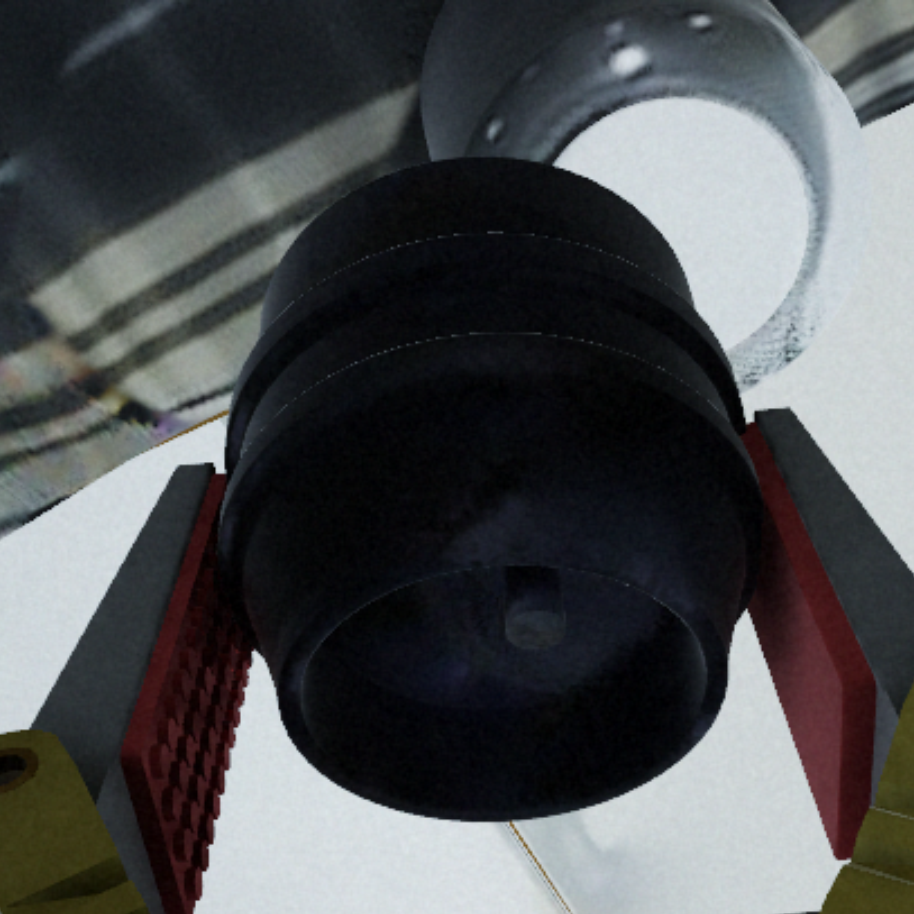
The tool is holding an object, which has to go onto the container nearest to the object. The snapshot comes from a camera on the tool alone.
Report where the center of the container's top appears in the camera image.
(668, 238)

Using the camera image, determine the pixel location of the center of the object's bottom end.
(479, 346)

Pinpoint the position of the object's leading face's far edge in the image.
(524, 494)

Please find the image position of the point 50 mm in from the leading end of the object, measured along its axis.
(500, 626)

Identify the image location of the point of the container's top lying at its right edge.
(850, 196)

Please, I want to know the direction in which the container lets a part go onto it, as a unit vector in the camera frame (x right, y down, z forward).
[-0.05, -0.55, 0.83]

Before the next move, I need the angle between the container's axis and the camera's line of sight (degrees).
23 degrees

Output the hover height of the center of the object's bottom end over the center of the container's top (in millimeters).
62 mm

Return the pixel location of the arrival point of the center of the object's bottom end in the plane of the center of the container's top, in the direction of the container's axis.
(473, 194)

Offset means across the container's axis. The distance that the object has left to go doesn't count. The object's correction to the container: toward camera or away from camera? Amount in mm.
Away from camera, 16 mm.

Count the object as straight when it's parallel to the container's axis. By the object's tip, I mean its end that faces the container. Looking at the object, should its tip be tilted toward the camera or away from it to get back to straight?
away

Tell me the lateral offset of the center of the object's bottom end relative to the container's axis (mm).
36 mm
